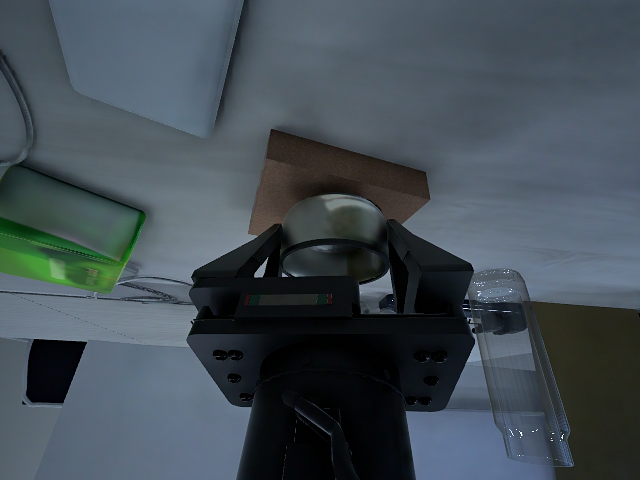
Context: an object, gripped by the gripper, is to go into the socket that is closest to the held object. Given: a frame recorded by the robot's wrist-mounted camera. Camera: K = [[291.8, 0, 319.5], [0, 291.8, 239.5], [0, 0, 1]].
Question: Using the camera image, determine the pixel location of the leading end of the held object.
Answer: (334, 219)
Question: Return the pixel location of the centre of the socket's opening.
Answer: (338, 220)
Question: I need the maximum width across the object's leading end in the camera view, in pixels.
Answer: 91 px
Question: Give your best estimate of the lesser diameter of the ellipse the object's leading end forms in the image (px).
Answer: 50 px
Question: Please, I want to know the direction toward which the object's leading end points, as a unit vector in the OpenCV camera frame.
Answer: [0.04, -0.88, 0.48]
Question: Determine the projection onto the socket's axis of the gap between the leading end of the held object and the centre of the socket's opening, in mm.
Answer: 15.1 mm
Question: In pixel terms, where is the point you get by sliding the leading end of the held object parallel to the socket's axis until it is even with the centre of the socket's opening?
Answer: (334, 201)
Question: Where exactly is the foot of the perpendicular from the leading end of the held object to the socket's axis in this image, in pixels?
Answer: (338, 236)
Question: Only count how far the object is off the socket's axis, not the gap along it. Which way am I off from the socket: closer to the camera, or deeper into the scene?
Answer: Closer to the camera.
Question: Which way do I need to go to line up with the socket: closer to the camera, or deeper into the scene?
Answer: Deeper into the scene.
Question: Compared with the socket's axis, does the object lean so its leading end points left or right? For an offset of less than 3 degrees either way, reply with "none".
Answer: none
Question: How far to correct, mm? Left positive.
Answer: -3.2 mm
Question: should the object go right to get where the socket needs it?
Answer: yes
